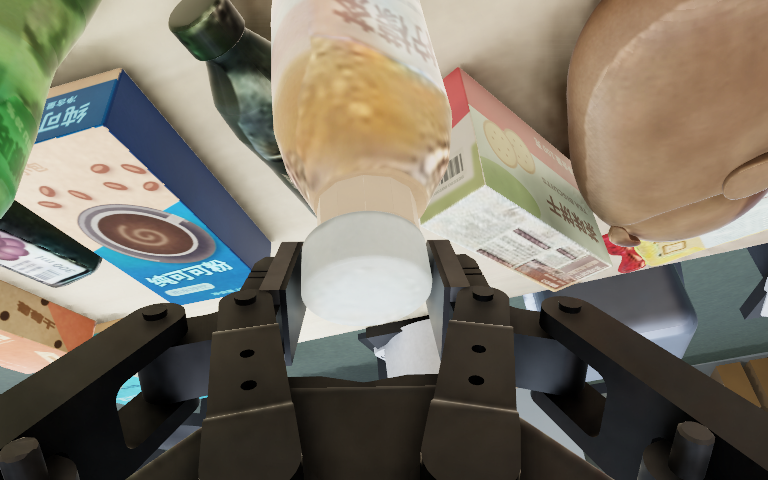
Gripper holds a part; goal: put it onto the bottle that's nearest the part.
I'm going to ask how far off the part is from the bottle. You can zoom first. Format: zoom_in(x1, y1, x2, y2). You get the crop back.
zoom_in(270, 130, 500, 360)
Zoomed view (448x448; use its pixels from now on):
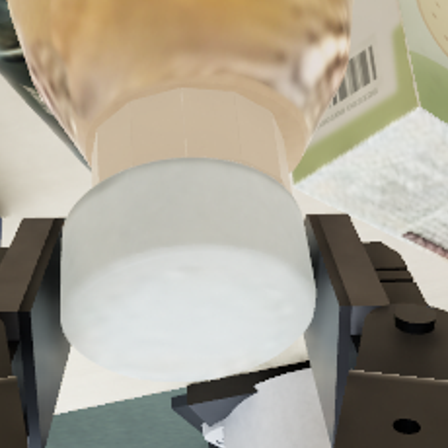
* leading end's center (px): [182, 234]
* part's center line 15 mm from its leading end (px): [189, 313]
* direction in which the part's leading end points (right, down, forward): [-0.09, -0.79, 0.61]
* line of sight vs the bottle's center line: 58 degrees
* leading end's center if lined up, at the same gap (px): [195, 240]
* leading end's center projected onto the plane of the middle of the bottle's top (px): [181, 209]
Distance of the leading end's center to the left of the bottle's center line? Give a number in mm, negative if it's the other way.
2.0
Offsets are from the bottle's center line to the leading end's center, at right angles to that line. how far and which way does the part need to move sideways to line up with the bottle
2.0 mm right
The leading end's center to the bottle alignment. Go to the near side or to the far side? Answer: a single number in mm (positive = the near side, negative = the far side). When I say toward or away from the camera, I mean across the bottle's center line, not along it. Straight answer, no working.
-2.1
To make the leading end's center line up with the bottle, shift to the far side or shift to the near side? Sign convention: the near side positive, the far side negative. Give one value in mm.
-2.1
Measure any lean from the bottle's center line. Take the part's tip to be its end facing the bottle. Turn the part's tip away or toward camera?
toward
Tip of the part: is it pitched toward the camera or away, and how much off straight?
Away, 5°
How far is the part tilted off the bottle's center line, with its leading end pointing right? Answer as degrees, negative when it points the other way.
-1
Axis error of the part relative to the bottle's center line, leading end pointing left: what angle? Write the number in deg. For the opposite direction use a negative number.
1
